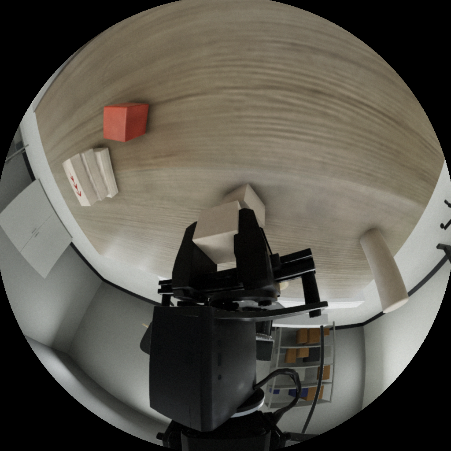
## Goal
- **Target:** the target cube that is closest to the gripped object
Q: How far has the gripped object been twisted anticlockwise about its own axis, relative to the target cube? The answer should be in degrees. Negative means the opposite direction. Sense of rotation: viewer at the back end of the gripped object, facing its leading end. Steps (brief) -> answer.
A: Across its leading end, its midline runs from (208, 224) to (244, 215)
Matched to the target cube, that would run from (212, 227) to (241, 210)
So it's rolled about 19° clockwise
Answer: -19
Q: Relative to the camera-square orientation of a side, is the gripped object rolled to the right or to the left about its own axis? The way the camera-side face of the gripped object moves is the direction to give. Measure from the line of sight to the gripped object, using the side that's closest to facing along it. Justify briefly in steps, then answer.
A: Across its leading end, its midline runs from (208, 224) to (244, 215)
Square to the camera, that would run from (206, 217) to (244, 221)
So it's rolled about 26° to the left
Answer: Left
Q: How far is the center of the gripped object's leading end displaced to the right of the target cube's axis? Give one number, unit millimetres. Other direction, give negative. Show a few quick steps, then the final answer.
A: Leading end at (225, 219), target cube at (239, 221)
Gap along the axis ≈ 4.9 mm
Pushed straight on, it lands at (227, 215)
Its miss has a component of 13.4 px to the left
Scale that way ≈ 1.29 px/mm
Offset = 13.4 / 1.29 = 10.4 mm
Answer: -10.4
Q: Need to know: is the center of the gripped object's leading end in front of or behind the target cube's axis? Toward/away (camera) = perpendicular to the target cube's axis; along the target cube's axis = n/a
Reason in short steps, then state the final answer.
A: Leading end at (225, 219), target cube at (239, 221)
Gap along the axis ≈ 4.9 mm
Pushed straight on, it lands at (227, 215)
Its miss has a component of 2.1 px toward the viewer
Scale that way ≈ 0.99 px/mm
Offset = 2.1 / 0.99 = 2.1 mm
Answer: In front
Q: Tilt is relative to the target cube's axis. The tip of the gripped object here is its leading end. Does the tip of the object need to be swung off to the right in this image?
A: Yes.
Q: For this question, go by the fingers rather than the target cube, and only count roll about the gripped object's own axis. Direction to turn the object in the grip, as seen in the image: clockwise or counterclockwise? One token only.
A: counterclockwise
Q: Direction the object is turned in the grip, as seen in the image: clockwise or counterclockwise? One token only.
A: clockwise
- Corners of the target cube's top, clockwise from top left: (214, 216), (243, 199), (264, 226), (236, 238)
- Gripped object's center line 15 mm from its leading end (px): (224, 234)
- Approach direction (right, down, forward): [0.21, -0.66, 0.73]
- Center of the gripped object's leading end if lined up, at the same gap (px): (238, 225)
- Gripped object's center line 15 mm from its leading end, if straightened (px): (221, 233)
